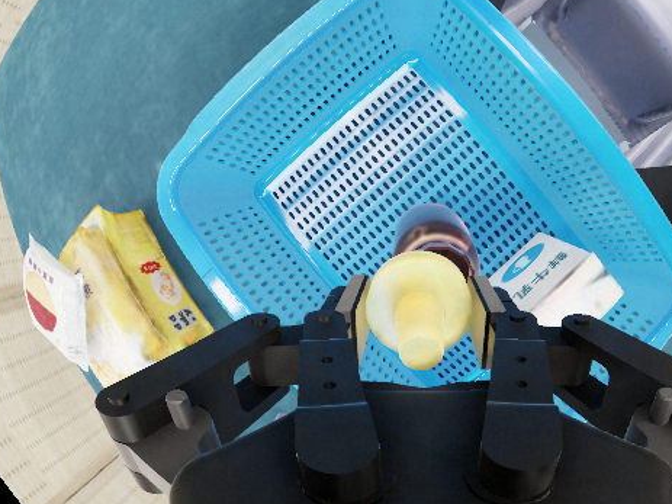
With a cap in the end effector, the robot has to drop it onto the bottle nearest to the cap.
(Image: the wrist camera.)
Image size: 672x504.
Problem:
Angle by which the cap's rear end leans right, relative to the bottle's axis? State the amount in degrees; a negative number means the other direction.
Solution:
1
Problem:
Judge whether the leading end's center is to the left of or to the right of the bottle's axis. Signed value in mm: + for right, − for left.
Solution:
-9.6
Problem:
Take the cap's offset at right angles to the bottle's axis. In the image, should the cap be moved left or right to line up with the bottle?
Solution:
Right
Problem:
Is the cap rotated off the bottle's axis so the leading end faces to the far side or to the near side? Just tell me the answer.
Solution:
near side
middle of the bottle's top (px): (439,281)
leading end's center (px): (418,297)
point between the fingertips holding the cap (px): (418,303)
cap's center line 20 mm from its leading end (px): (419,318)
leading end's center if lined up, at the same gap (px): (442,296)
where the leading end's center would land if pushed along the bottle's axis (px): (418,281)
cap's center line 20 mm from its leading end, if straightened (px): (418,314)
